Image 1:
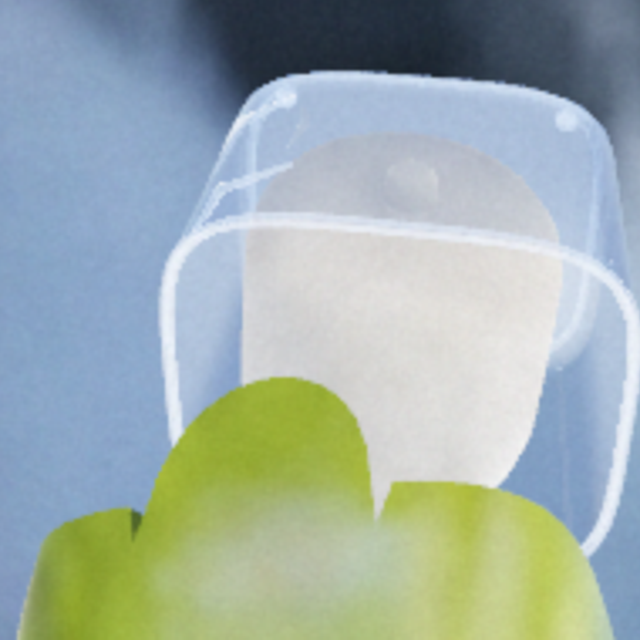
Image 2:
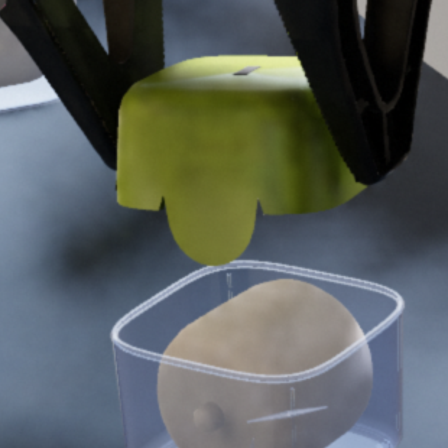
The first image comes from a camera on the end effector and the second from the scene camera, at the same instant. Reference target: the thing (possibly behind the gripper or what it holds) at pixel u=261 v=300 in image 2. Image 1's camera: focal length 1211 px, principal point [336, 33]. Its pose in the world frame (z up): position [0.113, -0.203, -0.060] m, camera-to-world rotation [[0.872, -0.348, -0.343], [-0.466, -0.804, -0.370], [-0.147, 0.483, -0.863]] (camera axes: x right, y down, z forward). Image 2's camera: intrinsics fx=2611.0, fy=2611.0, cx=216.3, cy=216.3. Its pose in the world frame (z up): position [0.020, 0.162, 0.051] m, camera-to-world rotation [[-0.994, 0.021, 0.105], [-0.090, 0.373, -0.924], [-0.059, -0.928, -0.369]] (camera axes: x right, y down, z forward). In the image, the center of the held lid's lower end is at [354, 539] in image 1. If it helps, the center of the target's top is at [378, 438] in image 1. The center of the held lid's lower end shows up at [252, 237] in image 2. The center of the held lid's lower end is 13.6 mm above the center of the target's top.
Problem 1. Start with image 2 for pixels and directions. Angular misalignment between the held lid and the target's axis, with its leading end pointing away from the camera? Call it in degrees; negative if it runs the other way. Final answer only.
-9
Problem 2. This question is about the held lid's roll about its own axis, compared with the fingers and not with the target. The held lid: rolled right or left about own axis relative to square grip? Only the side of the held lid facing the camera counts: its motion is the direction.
right
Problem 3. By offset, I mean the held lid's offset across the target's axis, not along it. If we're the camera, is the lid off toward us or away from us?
toward us
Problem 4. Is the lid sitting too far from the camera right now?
No
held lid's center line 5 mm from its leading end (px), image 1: [350, 596]
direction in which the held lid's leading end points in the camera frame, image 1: [0.08, -0.61, 0.79]
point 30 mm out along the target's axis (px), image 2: [252, 148]
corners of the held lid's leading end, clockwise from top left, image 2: [189, 264], [267, 209], [310, 211], [236, 267]
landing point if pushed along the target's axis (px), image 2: [256, 305]
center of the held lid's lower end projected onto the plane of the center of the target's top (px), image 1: [373, 419]
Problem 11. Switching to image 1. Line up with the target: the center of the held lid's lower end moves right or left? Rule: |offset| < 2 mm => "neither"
neither
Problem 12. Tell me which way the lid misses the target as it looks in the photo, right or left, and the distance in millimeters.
Left, 1 millimeter
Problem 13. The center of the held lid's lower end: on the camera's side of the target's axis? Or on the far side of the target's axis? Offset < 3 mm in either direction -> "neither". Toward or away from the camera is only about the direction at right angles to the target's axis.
neither
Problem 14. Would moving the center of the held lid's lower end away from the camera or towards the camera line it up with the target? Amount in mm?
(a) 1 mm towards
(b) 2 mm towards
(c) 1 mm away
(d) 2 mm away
d
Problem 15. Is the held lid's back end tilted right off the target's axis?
yes
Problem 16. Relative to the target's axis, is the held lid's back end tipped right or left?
right
